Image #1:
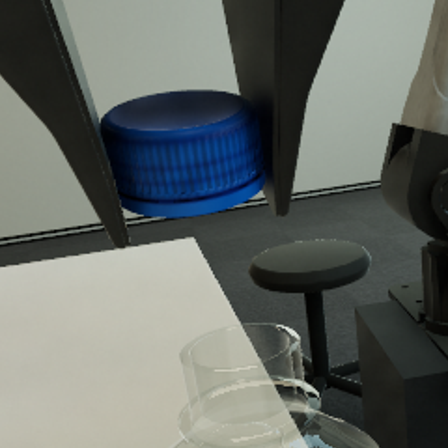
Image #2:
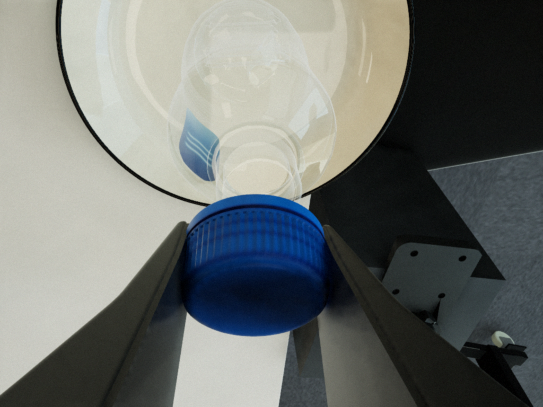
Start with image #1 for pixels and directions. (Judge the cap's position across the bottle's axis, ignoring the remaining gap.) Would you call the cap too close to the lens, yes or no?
No

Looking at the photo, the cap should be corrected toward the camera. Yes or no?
Yes

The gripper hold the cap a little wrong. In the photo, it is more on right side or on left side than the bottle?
Left side

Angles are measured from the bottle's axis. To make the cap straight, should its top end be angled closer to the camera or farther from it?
It should be angled farther from the camera.

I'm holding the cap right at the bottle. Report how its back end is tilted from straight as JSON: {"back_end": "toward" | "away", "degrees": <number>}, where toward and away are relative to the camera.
{"back_end": "toward", "degrees": 13}
